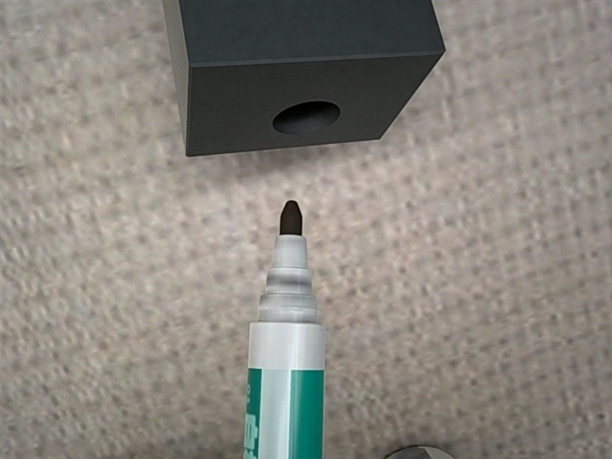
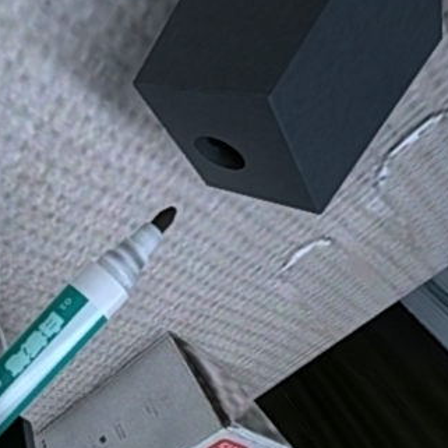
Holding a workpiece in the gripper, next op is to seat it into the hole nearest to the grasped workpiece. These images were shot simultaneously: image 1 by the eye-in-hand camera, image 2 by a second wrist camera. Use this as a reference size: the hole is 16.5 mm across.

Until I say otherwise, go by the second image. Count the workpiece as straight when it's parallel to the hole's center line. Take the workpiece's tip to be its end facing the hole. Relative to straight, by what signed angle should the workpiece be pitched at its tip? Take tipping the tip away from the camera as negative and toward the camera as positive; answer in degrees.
+6°

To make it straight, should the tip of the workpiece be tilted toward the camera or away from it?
The tip should be tilted 6° toward the camera.

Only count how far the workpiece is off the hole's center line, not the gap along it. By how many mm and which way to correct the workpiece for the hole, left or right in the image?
2.6 mm right

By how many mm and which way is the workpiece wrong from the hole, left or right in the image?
2.6 mm left

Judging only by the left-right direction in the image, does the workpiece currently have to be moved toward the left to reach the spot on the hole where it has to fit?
No

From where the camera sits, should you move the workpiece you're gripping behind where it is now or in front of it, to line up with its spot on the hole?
Behind

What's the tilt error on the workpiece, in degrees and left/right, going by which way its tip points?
12° right
